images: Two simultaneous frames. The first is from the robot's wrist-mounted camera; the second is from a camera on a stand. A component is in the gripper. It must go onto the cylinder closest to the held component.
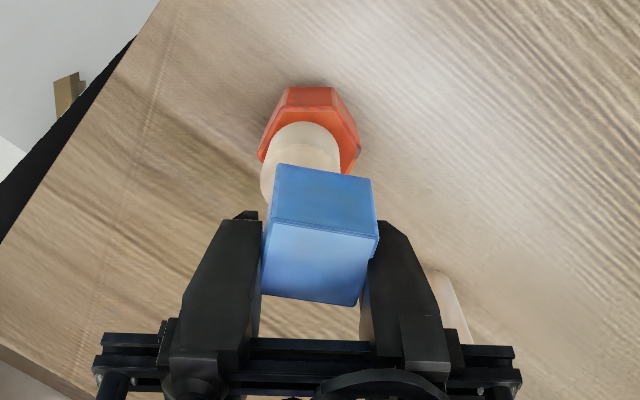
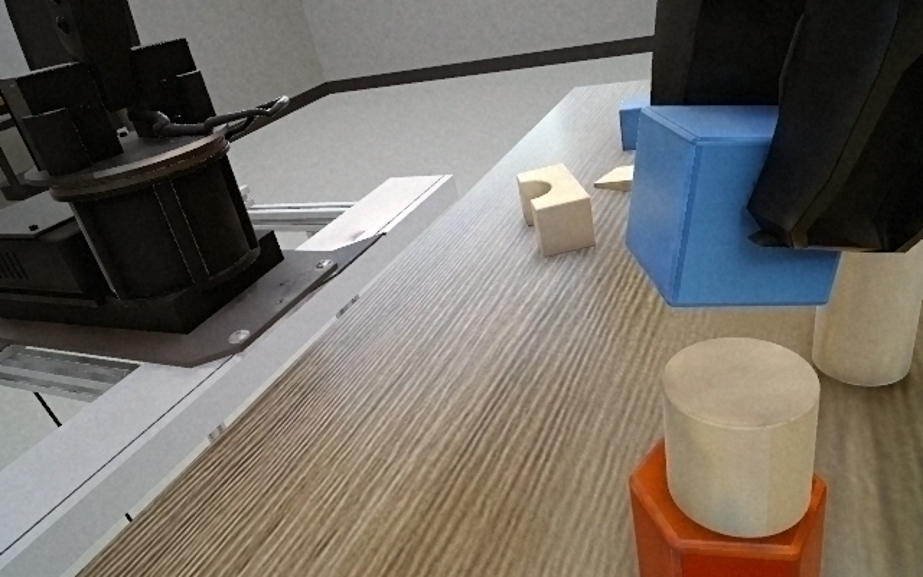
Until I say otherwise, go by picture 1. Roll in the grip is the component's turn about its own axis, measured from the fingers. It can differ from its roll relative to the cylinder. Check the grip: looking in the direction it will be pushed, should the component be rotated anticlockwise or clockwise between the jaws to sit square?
It should be rotated anticlockwise between the jaws.
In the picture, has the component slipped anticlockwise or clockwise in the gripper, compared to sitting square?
clockwise
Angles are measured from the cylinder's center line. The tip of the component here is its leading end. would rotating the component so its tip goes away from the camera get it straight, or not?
yes
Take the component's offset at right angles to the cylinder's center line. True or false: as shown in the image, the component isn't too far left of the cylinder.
True
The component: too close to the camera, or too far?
Too close
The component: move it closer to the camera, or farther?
Farther
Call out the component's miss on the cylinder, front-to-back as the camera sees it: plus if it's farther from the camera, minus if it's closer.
-1 mm
